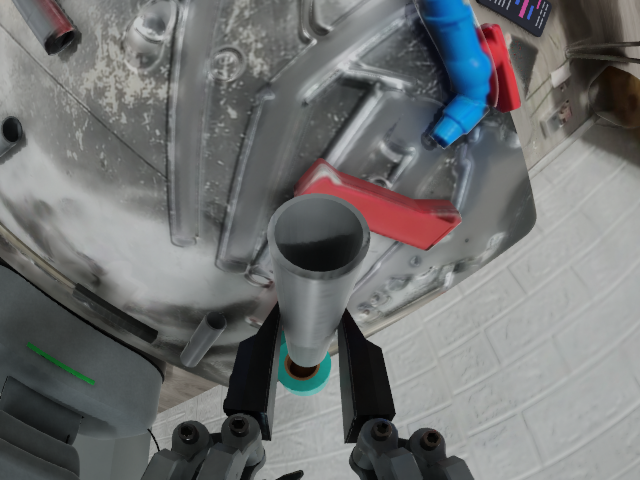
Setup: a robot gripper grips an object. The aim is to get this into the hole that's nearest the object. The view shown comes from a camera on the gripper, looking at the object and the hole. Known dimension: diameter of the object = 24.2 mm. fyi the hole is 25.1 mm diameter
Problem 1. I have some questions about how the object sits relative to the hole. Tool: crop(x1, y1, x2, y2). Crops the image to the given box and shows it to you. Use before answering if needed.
crop(230, 270, 370, 410)
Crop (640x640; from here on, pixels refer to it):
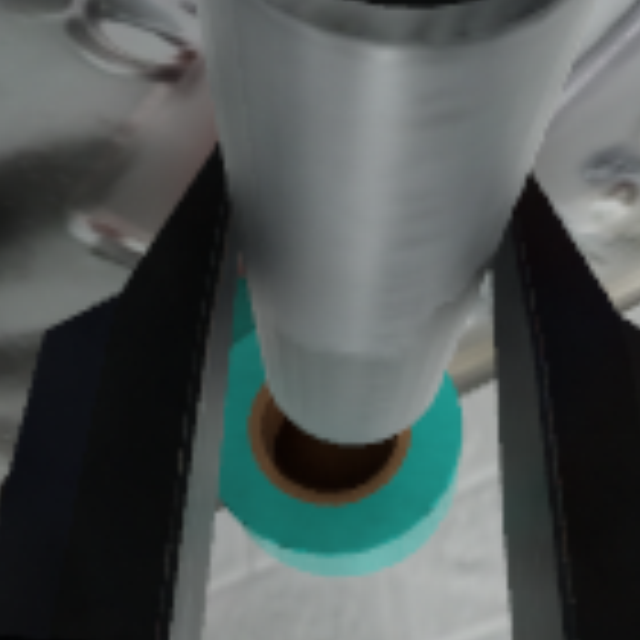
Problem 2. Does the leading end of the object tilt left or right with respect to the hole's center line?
Left
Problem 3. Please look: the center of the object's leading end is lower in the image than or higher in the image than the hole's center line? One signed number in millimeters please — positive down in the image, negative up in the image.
6.1
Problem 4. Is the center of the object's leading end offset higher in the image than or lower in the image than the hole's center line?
Lower
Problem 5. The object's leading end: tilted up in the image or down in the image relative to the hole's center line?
Up
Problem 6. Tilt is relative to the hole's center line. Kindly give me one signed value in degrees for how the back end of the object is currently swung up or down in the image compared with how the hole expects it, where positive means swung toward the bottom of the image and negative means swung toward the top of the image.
+3.8°
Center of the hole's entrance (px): (329, 427)
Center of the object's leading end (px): (353, 357)
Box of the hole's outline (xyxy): [261, 362, 398, 492]
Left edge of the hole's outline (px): (260, 425)
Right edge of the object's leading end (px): (443, 358)
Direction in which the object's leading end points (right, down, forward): [-0.06, 0.55, 0.83]
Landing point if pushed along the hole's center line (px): (370, 459)
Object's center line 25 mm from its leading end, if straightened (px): (343, 299)
